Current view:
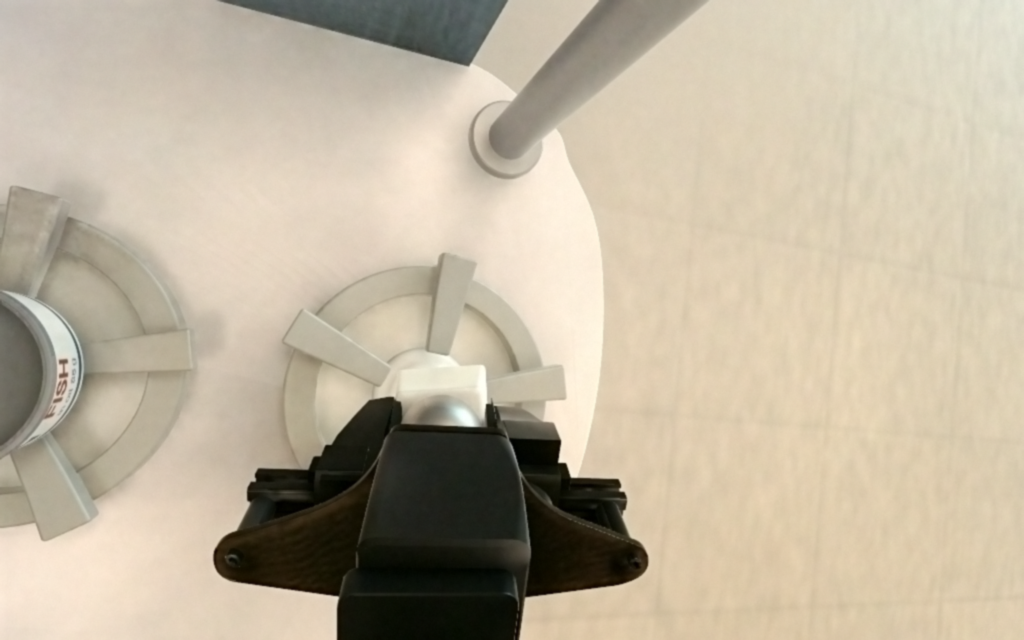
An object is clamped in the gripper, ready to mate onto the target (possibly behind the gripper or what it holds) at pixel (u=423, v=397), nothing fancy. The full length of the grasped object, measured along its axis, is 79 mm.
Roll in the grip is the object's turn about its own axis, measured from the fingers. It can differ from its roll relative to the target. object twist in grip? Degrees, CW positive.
-7°

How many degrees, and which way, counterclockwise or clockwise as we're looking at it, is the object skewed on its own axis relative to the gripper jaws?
7 degrees counterclockwise

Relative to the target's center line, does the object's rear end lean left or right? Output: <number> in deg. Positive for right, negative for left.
-12

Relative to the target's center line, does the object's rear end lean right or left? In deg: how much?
left, 12°

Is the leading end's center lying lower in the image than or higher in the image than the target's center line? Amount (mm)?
0 mm

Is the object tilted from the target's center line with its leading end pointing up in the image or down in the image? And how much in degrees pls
down, 1°

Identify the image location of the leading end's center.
x=443, y=410

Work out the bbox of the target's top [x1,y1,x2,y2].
[388, 362, 458, 432]

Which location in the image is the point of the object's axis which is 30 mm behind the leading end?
x=442, y=420

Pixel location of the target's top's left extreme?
x=387, y=398

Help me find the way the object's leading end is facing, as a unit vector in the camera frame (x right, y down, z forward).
[-0.10, 0.04, 0.99]

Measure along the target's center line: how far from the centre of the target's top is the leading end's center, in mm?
Hard to tell from nearly end-on: probably 24 to 54 mm. A look from the side would settle it.

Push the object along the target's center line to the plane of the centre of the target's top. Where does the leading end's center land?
x=423, y=397

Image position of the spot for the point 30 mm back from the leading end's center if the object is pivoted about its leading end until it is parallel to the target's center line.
x=460, y=421
